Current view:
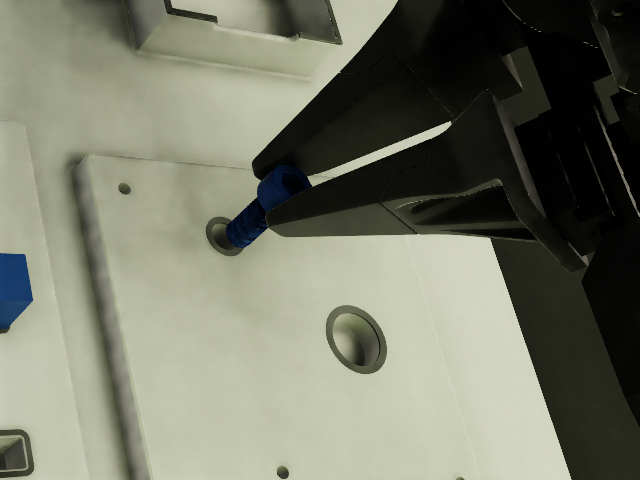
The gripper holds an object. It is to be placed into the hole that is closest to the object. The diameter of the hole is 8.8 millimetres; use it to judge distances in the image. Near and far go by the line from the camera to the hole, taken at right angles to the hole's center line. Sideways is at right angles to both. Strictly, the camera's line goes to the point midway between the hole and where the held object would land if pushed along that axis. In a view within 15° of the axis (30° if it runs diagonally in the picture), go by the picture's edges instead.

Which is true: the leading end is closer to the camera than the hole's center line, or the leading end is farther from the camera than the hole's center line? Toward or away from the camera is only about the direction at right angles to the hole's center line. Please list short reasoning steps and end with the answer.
Leading end at x=237, y=235, hole at x=225, y=236
Gap along the axis ≈ 9.1 mm
Pushed straight in, it lands at x=220, y=250
Its miss has a component of 13.3 px closer to the camera
Scale that way ≈ 2.61 px/mm
Offset = 13.3 / 2.61 = 5.1 mm
=> Closer
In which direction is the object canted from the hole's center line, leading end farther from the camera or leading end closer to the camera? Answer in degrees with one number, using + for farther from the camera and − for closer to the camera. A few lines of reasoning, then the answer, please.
If it were straight, the object would be seen about 43° from end-on
It's seen about 44° from end-on
Its tail end leans 44 - 43 = 1° farther from the camera, so its leading end points closer to the camera
=> -1
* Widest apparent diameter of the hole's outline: 31 px
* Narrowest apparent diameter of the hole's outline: 23 px
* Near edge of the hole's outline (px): x=216, y=244
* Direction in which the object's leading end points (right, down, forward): [-0.56, 0.47, 0.68]
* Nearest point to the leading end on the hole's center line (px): x=242, y=221
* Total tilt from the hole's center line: 1°
